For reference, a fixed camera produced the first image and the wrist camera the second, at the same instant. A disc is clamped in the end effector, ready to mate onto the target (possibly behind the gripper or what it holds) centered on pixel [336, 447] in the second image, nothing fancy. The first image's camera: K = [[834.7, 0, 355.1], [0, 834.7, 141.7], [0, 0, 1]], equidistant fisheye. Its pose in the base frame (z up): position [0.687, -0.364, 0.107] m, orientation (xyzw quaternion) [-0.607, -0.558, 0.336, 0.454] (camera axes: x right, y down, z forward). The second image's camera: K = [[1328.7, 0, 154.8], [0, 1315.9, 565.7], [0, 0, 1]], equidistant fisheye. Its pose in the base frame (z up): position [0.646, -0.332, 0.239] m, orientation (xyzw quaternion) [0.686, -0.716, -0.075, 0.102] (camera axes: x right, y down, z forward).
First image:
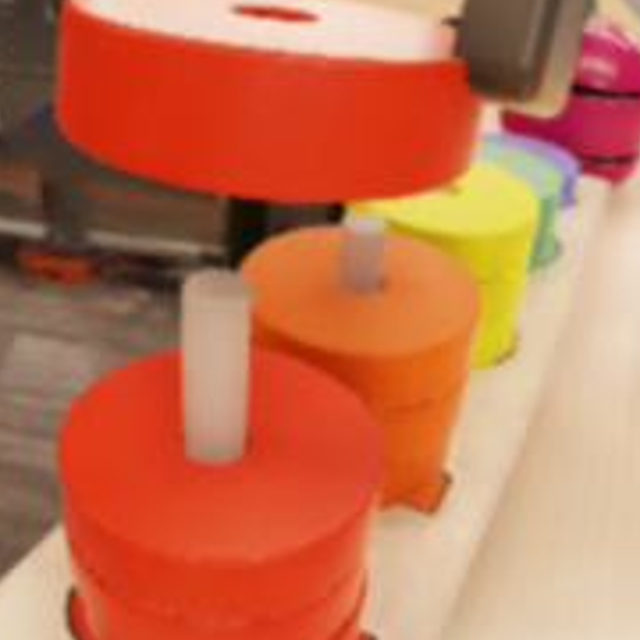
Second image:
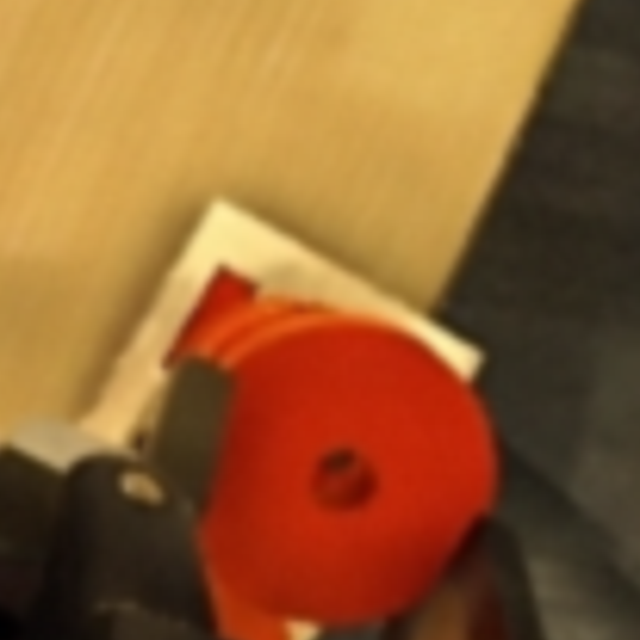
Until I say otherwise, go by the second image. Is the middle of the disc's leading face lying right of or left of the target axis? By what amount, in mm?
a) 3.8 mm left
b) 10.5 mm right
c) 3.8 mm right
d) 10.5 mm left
a

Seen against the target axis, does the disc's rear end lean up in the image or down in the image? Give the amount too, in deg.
5° down

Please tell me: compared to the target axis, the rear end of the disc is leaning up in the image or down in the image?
down

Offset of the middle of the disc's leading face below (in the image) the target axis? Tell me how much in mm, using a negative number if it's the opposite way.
-1.5

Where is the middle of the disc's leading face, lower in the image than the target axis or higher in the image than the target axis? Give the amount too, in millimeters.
1.5 mm higher

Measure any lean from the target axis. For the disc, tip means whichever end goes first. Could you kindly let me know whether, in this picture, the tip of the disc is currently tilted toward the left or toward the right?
The tip is tilted toward the right.
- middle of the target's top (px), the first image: (216, 284)
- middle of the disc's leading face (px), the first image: (265, 128)
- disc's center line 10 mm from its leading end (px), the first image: (278, 16)
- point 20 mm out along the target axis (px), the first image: (224, 89)
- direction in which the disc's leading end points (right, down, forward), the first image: [-0.14, 0.95, 0.27]
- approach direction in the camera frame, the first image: [-0.10, 0.93, 0.36]
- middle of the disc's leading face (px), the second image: (330, 457)
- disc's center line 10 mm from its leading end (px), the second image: (340, 479)
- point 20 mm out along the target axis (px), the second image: (365, 474)
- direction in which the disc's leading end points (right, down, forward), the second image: [0.01, -0.33, 0.94]
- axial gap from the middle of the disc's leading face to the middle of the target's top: 17.1 mm
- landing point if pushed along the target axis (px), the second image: (308, 436)
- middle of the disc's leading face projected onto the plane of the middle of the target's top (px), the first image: (255, 294)
